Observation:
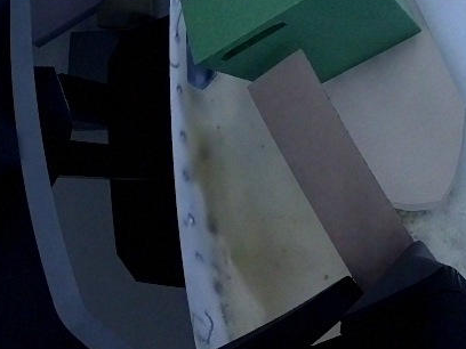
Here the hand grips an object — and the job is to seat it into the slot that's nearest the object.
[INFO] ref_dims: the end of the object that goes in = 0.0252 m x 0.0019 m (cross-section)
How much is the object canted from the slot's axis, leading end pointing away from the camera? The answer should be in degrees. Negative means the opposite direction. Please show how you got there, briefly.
If it were straight, the object would be seen about 68° from end-on
It's seen about 70° from end-on
Its rear end leans 70 - 68 = 2° away from the camera, so its leading end points towards the camera
Answer: -2
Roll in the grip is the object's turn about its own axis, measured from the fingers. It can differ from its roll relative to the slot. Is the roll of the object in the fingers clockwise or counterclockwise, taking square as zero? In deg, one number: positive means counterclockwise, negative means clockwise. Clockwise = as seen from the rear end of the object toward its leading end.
3
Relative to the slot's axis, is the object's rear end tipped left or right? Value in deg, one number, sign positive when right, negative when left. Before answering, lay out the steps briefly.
Leading end at (273, 68)
50 mm back along its center line: (343, 194)
If it were straight, that would be at (321, 204)
The difference has a component of 24.1 px right
At about 3.07 px/mm, that's 24.1 / 3.07 = 7.9 mm
Its rear end leans asin(7.9 / 50) = 9° that way, so its leading end points left
Answer: 9
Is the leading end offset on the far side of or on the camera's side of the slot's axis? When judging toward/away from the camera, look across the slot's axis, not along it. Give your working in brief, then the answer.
Leading end at (273, 68), slot at (251, 41)
Gap along the axis ≈ 9.8 mm
Pushed straight in, it lands at (265, 44)
Its miss has a component of 6.8 px away from the camera
Scale that way ≈ 1.24 px/mm
Offset = 6.8 / 1.24 = 5.5 mm
Answer: Far side
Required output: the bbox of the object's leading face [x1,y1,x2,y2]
[246, 48, 302, 87]
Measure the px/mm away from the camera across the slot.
1.3
